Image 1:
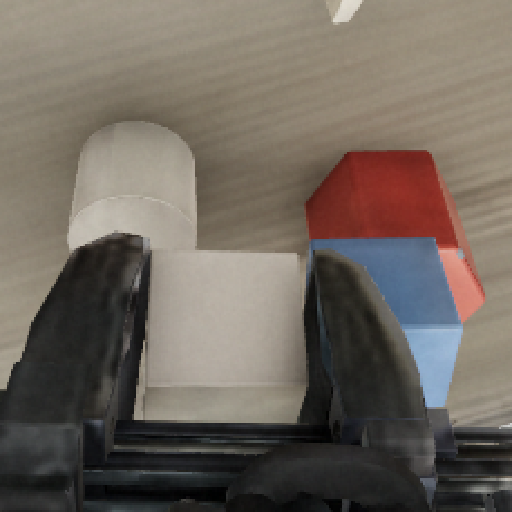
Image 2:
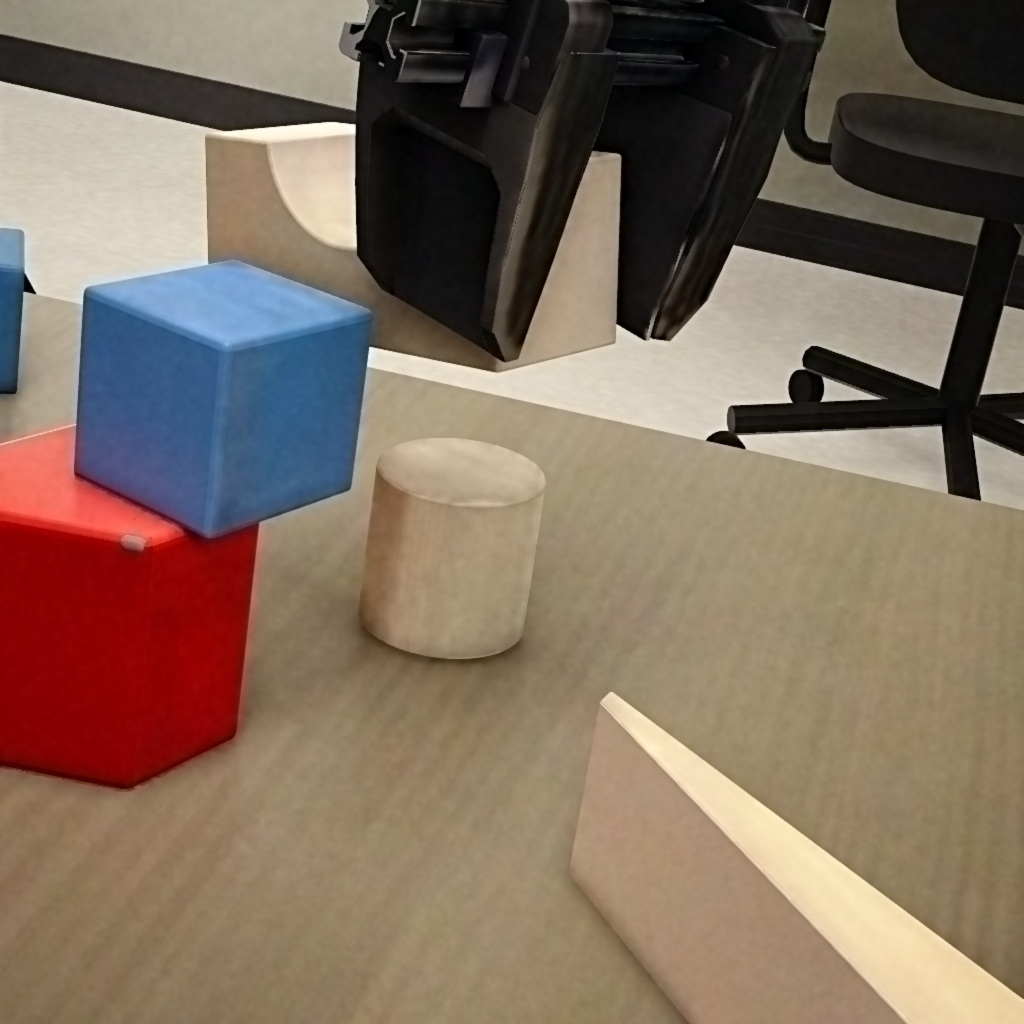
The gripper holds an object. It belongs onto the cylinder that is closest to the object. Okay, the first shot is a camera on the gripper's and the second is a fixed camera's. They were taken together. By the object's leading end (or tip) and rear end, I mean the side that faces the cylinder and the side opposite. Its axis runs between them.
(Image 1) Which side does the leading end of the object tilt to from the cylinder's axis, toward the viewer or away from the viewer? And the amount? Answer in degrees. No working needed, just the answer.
10 degrees toward
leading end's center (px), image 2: [406, 328]
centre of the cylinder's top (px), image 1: [132, 242]
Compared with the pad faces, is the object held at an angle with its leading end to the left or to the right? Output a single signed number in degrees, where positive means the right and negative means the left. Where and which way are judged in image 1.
-4
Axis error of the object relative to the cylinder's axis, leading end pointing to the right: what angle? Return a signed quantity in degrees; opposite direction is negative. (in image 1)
0
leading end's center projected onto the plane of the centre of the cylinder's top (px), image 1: [210, 245]
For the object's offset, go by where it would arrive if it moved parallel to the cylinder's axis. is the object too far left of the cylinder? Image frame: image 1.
no
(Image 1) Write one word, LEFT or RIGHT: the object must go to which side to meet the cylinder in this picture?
LEFT
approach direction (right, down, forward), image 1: [-0.13, -0.61, 0.78]
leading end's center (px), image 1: [213, 334]
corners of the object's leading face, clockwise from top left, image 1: [150, 248], [299, 252], [261, 401], [142, 402]
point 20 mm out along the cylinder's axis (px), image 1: [128, 304]
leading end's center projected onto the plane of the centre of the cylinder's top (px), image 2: [385, 490]
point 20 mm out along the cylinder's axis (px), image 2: [478, 359]
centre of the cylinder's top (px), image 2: [461, 469]
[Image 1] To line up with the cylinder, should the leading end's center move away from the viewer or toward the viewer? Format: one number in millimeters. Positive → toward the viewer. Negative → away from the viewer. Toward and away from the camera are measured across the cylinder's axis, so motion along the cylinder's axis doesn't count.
1.2
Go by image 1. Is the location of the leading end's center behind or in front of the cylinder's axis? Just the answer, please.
behind
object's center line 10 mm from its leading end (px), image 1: [213, 375]
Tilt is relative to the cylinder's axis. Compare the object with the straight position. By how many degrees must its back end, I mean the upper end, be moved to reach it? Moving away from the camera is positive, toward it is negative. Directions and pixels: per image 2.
-6°
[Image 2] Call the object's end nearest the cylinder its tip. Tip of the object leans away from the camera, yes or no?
No
